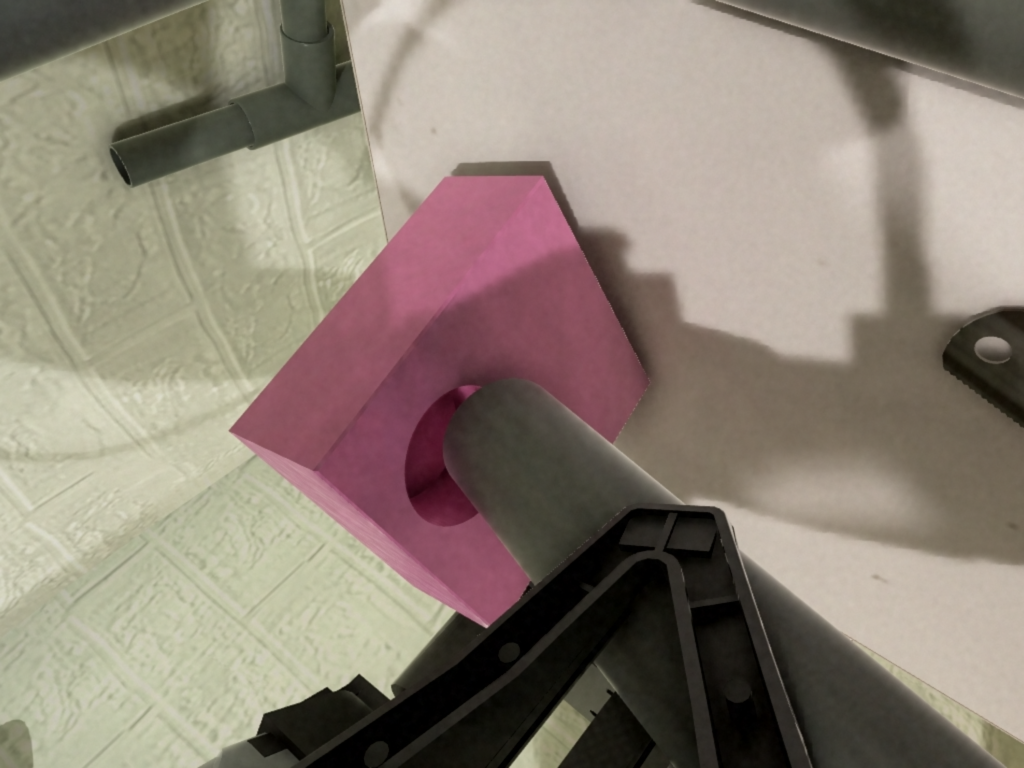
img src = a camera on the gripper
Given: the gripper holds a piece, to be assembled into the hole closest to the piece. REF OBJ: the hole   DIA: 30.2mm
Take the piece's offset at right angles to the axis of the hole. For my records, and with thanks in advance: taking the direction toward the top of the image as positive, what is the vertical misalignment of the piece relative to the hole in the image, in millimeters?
+7 mm
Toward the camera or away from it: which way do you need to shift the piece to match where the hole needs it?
Toward
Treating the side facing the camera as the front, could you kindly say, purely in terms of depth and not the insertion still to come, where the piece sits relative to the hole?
Behind it
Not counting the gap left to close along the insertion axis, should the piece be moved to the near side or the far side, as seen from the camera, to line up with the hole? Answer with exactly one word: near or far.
near
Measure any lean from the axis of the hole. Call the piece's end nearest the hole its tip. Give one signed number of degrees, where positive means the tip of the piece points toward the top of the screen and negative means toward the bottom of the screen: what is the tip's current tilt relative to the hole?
17
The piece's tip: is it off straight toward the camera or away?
Away, by 14°.
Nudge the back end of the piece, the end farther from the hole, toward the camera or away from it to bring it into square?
Away from it
